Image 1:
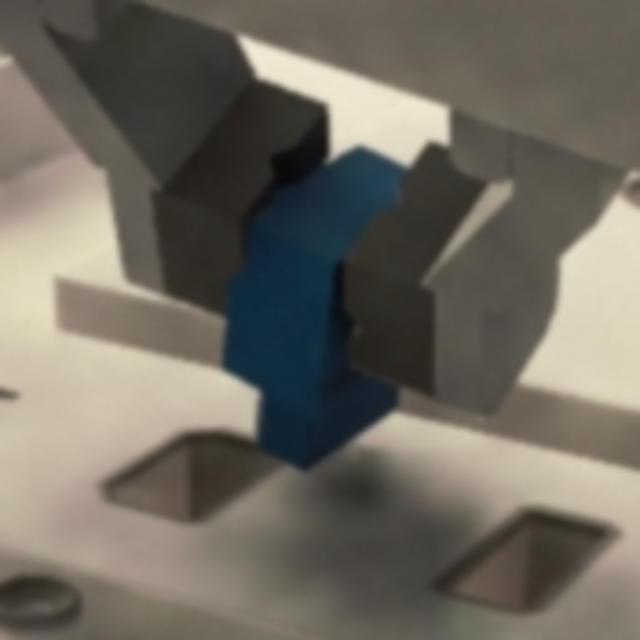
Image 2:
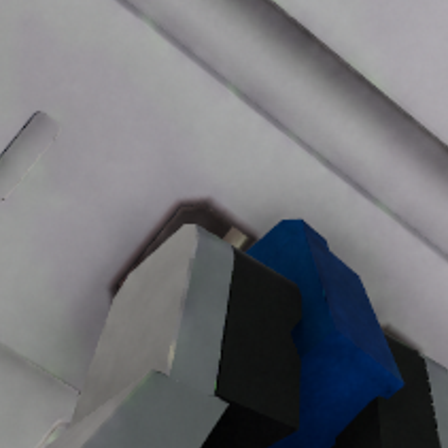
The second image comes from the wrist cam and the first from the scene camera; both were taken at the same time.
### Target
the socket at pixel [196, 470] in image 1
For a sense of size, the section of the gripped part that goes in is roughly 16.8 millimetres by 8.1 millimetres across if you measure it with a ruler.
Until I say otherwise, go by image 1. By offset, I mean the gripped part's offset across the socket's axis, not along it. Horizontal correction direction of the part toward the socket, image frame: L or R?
L
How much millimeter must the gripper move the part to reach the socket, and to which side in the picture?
13 mm to the left
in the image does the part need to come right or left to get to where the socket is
left
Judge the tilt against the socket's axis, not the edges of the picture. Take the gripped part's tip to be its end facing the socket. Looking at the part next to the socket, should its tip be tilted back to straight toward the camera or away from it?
Its tip should be tilted back toward the camera.
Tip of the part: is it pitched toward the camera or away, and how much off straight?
Away, 10°
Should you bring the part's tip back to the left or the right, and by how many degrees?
The right, 4°
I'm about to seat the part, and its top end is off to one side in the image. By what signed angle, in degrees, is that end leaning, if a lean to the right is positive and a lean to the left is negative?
4°
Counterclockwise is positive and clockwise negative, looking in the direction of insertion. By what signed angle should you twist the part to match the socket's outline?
+7°
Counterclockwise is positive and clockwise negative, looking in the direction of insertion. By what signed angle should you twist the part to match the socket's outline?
+7°
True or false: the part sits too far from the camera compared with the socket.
True
